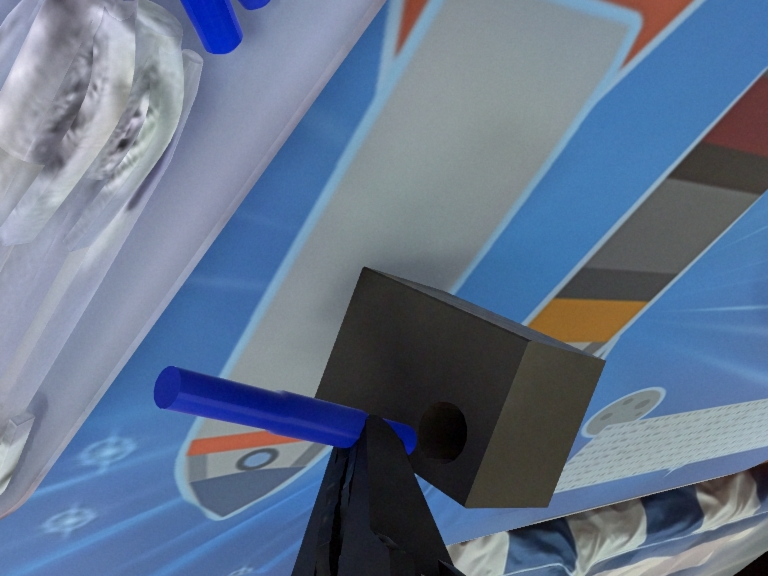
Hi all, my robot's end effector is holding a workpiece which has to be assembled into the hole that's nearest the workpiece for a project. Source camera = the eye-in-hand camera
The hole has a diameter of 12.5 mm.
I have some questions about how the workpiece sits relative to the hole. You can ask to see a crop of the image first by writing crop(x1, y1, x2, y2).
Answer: crop(240, 296, 520, 576)
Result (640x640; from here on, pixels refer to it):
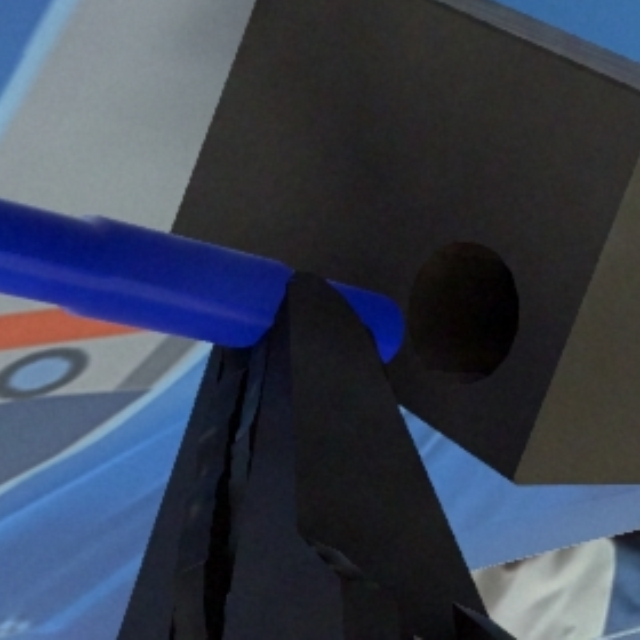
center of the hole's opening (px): (461, 312)
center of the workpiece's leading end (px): (383, 332)
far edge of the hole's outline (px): (407, 307)
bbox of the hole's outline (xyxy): [407, 240, 519, 385]
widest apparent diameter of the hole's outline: 145 px
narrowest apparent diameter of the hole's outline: 111 px
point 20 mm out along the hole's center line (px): (308, 296)
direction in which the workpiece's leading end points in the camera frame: [0.63, 0.28, 0.73]
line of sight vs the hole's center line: 38 deg
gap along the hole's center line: 10 mm
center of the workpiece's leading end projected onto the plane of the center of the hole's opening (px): (459, 338)
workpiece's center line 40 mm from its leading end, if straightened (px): (2, 300)
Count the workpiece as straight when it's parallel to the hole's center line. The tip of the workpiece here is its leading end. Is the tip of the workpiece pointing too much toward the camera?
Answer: No
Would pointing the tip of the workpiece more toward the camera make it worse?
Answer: No
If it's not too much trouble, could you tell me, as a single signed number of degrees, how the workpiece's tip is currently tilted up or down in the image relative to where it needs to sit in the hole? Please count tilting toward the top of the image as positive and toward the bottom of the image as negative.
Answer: -5°
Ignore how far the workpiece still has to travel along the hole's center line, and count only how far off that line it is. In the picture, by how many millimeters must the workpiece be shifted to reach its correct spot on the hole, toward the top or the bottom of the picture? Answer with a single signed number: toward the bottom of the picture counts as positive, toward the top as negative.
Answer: -2 mm
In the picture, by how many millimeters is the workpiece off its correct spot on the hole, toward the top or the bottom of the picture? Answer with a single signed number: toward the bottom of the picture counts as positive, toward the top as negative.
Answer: +2 mm
